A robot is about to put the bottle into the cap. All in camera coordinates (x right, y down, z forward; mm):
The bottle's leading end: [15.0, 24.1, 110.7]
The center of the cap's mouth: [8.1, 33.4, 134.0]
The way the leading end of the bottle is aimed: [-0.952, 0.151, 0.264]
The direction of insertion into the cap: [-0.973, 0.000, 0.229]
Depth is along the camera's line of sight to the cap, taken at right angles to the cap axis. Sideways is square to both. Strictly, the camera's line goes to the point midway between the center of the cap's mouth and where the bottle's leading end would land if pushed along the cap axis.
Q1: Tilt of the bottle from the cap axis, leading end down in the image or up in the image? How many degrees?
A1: down, 8°
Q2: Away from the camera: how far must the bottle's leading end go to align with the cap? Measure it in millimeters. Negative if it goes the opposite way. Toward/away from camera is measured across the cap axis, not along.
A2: 23
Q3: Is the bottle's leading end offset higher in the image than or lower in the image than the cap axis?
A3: higher
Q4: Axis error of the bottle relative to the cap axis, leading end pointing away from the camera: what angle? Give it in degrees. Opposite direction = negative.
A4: 4
